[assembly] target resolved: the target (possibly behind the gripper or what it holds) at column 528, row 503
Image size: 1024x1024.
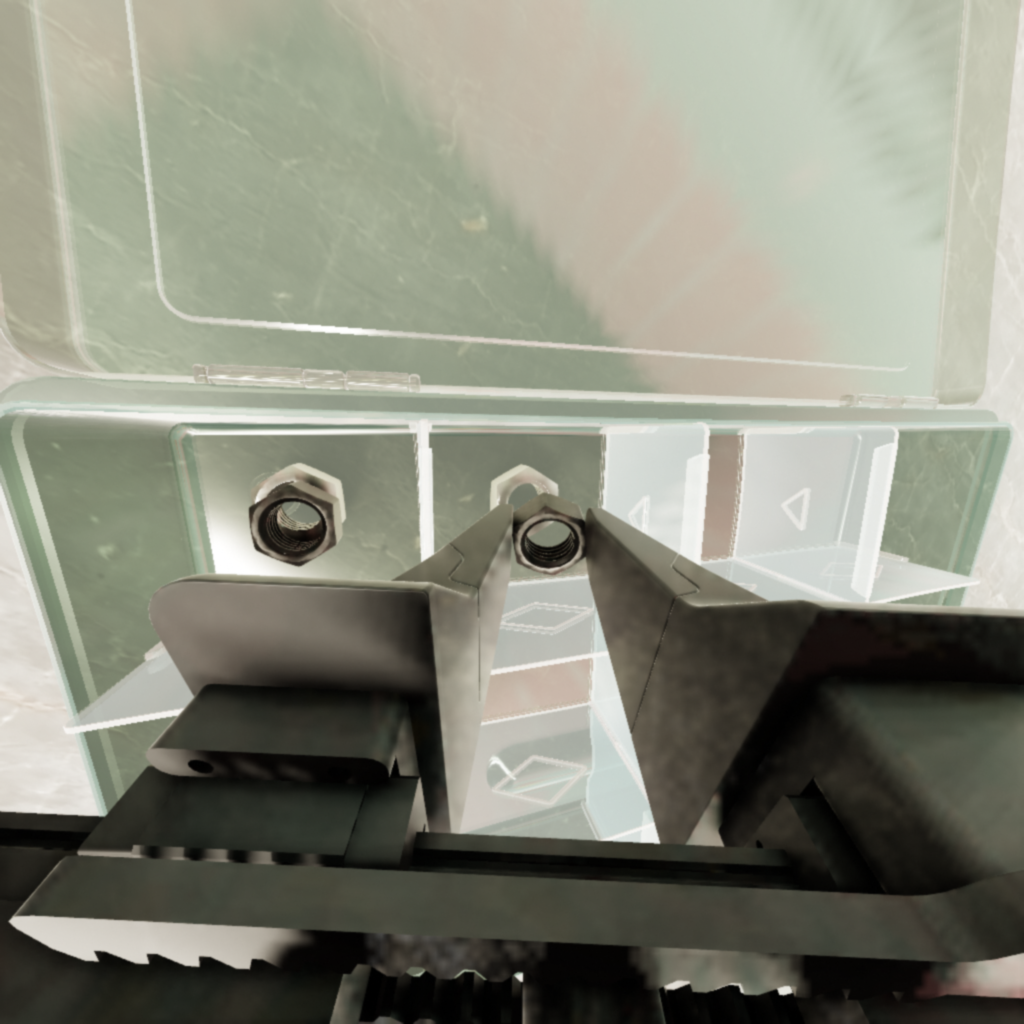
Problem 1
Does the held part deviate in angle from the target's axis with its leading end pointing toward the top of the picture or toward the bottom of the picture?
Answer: up
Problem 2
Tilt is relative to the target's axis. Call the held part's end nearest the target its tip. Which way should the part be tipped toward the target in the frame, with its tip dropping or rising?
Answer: dropping
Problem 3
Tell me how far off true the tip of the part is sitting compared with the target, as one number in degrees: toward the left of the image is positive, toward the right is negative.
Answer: -16.2°
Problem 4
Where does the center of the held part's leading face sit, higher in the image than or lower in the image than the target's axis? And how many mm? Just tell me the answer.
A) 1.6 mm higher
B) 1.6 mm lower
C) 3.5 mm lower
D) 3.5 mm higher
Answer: C
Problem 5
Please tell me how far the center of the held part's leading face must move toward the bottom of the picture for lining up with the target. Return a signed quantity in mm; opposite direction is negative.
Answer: -3.5
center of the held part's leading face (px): (547, 525)
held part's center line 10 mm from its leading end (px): (549, 541)
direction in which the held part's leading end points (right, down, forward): [0.02, -0.45, 0.89]
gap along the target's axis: 17.7 mm
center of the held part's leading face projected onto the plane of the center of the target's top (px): (529, 513)
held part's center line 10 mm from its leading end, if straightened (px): (559, 533)
